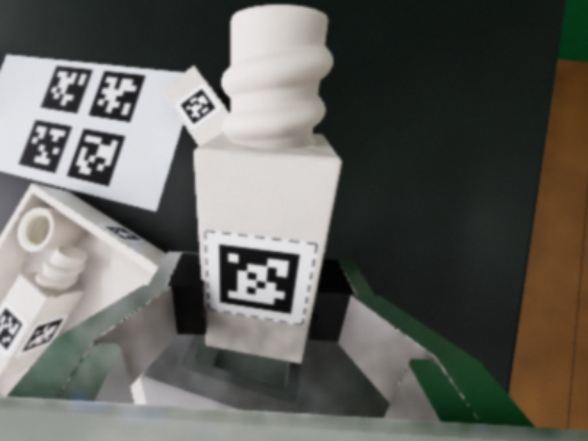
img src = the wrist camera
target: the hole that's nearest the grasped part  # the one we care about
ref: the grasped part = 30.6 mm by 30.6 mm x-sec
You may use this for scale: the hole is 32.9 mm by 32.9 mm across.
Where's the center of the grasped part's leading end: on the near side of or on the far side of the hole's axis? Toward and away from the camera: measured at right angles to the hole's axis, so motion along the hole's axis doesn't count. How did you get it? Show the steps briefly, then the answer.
Leading end at (258, 314), hole at (249, 331)
Gap along the axis ≈ 12.3 mm
Pushed straight in, it lands at (256, 337)
Its miss has a component of 5.8 px to the near side
Scale that way ≈ 2.36 px/mm
Offset = 5.8 / 2.36 = 2.5 mm
So: near side

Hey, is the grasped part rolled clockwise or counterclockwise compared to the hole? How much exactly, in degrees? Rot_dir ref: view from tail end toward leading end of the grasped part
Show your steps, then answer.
Across its leading end, its midline runs from (218, 308) to (300, 321)
Matched to the hole, that would run from (219, 305) to (300, 325)
So it's rolled about 5° counterclockwise
So: 5 deg counterclockwise

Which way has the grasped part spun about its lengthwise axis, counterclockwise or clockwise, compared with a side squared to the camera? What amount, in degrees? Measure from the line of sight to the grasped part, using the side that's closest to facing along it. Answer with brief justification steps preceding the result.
Across its leading end, its midline runs from (218, 308) to (300, 321)
Square to the camera, that would run from (217, 310) to (300, 319)
So it's rolled about 4° clockwise
So: 4 deg clockwise

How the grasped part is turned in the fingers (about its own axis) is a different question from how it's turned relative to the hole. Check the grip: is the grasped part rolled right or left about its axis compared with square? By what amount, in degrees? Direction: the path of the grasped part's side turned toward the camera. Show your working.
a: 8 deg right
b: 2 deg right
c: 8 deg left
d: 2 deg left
Across its leading end, its midline runs from (218, 308) to (300, 321)
Square in the fingers, that would run from (216, 312) to (299, 317)
So it's rolled about 8° left
So: c

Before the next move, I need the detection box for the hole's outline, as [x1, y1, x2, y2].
[192, 291, 295, 389]
